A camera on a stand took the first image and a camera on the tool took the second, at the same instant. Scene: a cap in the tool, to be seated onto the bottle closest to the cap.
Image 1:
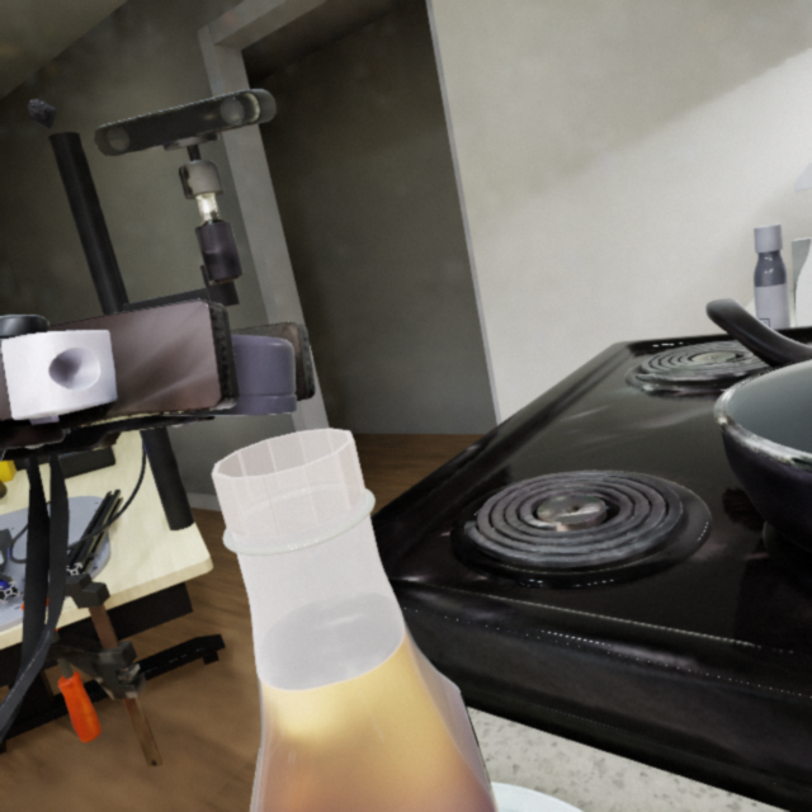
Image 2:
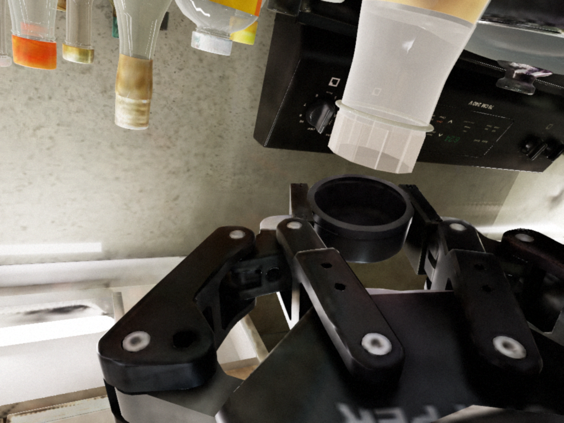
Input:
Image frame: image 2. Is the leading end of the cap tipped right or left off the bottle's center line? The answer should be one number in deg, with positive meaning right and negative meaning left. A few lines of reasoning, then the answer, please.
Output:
Leading end at [359, 198]
10 mm back along its center line: [356, 219]
If it were straight, that would be at [352, 221]
The difference has a component of 3.9 px right
At about 2.53 px/mm, that's 3.9 / 2.53 = 1.5 mm
Its rear end leans asin(1.5 / 10) = 9° that way, so its leading end points left
Final answer: -9
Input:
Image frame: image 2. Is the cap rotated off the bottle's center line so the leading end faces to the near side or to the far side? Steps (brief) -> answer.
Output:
Leading end at [359, 198]
10 mm back along its center line: [356, 219]
If it were straight, that would be at [352, 221]
The difference has a component of 2.2 px to the far side
At about 0.94 px/mm, that's 2.2 / 0.94 = 2.3 mm
Its rear end leans asin(2.3 / 10) = 13° that way, so its leading end points to the near side
Final answer: Near side
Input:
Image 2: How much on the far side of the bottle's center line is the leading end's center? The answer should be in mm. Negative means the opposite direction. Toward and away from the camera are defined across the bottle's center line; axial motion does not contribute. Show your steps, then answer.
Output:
Image 2: leading end at [359, 198], bottle at [370, 156]
Image 1: leading end at [211, 410], bottle at [283, 451]
Let g be the gap along the axis, d the offset away from image 2's camera, and s the offset to the right in image 2
s ≈ 1.5 mm
In image 2 it looks 16.5 mm out along the axis: 0.98 g - 0.22 d = 16.5
In image 1 it looks -14.3 mm across the axis (right is positive): 0.99 d + 0.13 s = -14.3
Solving: g = 13.5 mm, d = -14.6 mm
Final answer: -14.6
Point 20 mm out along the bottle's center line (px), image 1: [264, 373]
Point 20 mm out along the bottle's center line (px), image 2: [355, 200]
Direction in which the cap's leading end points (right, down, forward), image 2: [0.01, -0.82, -0.57]
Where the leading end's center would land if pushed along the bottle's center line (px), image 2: [371, 166]
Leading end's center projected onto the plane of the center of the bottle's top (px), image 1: [226, 463]
